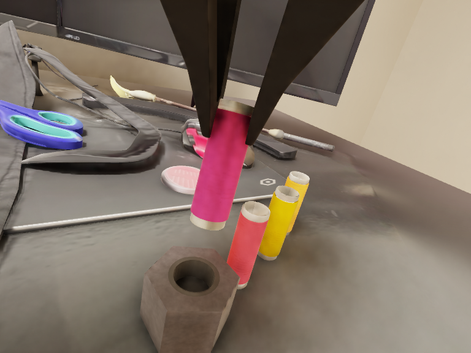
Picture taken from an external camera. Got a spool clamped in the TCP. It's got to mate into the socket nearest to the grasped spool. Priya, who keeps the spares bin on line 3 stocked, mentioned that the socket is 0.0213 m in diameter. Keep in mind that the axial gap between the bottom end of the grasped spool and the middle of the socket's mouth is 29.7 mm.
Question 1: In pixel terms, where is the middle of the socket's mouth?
(194, 274)
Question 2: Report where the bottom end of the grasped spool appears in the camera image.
(207, 222)
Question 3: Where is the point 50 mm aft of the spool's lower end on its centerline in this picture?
(233, 120)
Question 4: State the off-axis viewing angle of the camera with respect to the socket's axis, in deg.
44.5°
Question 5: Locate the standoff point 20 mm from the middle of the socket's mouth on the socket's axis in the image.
(201, 244)
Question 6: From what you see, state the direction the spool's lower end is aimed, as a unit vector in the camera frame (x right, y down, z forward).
[-0.26, 0.95, 0.19]
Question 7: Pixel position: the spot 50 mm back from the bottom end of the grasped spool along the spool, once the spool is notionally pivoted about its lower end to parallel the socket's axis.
(228, 121)
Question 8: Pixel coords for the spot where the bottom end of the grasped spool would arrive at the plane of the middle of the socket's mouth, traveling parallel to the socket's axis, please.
(197, 268)
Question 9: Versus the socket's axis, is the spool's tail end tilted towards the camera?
No
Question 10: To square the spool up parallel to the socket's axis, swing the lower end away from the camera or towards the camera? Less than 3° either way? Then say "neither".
Away
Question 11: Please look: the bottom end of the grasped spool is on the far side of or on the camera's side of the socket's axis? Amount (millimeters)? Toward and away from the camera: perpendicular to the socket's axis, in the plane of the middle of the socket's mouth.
Far side, 4 mm
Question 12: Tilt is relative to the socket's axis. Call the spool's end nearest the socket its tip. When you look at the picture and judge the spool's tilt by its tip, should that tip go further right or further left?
The tip should go further right.
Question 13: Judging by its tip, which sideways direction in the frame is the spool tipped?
Left
